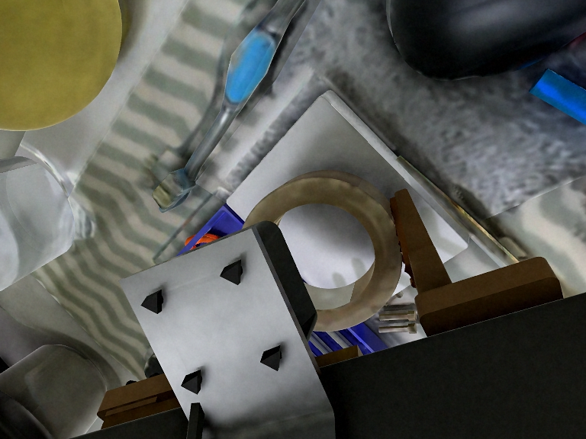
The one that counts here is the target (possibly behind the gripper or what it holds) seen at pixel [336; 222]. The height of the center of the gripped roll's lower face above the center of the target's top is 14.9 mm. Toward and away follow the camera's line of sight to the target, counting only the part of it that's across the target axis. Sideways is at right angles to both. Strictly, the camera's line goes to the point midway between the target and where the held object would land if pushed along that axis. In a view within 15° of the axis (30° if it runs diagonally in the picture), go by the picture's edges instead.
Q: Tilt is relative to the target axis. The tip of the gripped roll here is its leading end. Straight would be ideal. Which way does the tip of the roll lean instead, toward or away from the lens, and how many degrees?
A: Away from the lens, 16°

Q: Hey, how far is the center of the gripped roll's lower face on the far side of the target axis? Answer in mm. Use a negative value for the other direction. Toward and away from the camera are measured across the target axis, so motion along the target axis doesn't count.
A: 0.1
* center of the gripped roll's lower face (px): [326, 241]
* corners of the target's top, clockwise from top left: [321, 92], [472, 246], [349, 326], [223, 202]
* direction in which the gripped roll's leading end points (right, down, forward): [0.22, -0.23, 0.95]
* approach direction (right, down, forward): [0.36, -0.43, 0.82]
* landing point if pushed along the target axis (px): [337, 223]
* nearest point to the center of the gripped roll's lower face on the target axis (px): [324, 240]
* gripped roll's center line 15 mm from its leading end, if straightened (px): [312, 262]
